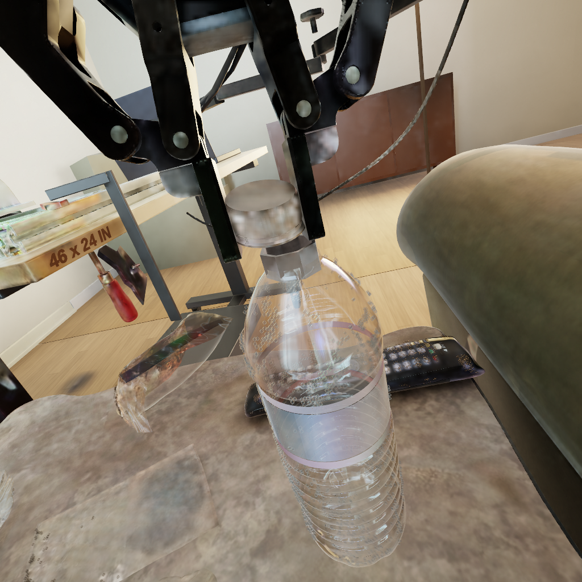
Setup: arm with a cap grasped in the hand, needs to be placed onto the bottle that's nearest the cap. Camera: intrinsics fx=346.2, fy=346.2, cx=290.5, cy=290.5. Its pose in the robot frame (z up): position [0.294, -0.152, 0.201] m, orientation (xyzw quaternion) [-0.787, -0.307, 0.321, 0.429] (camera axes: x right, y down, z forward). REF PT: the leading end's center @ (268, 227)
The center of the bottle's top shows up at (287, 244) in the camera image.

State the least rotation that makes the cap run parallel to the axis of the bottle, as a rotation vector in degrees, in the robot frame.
[-4, -16, 0]
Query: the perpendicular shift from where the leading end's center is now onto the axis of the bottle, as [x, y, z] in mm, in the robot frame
[1.1, 6.0, 0.0]
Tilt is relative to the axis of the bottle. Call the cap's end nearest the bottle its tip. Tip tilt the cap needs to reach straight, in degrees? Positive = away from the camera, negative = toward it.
-15.4°
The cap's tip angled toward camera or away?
away
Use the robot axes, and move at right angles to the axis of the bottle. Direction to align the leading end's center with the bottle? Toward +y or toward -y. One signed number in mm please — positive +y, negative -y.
6.0
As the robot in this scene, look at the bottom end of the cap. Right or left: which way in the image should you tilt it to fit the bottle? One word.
right
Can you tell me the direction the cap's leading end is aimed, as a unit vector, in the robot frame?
[-0.27, 0.06, -0.96]
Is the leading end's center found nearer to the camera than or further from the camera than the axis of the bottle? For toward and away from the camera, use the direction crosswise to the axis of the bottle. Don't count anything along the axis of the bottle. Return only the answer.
Nearer
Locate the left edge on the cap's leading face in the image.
(230, 234)
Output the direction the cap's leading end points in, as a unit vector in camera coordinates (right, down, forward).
[0.11, 0.75, 0.65]
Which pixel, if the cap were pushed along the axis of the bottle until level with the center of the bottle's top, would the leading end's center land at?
(274, 250)
